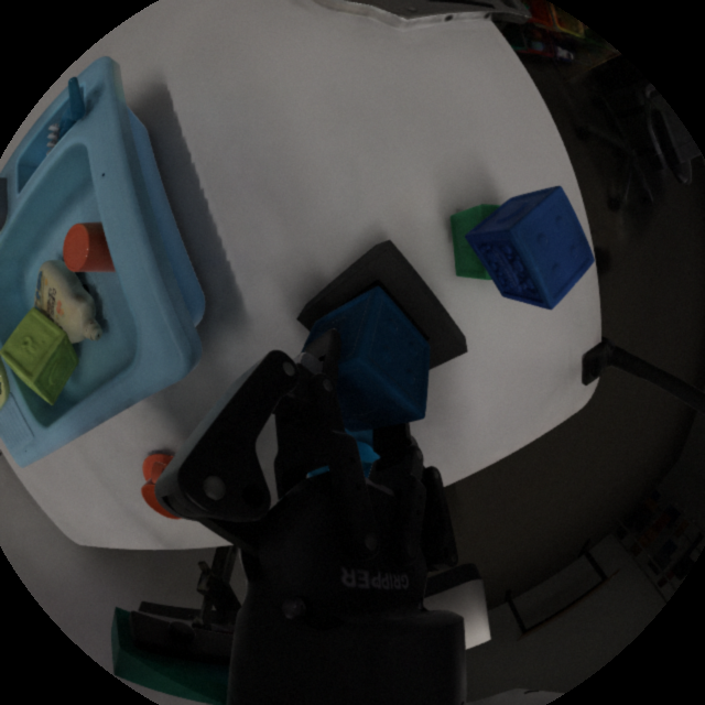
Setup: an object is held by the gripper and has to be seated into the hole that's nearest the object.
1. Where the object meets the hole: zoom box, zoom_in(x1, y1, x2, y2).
zoom_in(280, 190, 520, 430)
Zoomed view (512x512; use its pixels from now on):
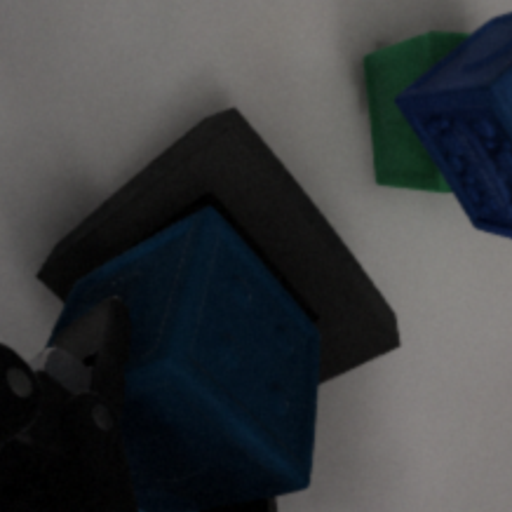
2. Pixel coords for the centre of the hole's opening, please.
(200, 299)
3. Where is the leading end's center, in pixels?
(197, 304)
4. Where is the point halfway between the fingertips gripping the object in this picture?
(169, 380)
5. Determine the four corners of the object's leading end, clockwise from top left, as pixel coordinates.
(74, 280), (211, 199), (322, 331), (186, 382)
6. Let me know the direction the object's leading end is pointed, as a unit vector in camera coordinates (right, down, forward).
[0.22, -0.74, 0.63]
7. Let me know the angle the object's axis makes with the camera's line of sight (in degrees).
46
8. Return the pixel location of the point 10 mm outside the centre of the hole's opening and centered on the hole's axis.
(195, 318)
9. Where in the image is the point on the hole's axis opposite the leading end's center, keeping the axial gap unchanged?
(194, 323)
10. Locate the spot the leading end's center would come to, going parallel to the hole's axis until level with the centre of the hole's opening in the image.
(203, 281)
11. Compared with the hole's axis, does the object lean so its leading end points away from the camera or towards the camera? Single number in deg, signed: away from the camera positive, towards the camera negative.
-8
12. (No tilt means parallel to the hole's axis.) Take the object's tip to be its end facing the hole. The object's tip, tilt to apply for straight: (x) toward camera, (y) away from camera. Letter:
y
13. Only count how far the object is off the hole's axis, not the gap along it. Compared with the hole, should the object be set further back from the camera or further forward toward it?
Further back
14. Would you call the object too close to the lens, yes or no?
Yes
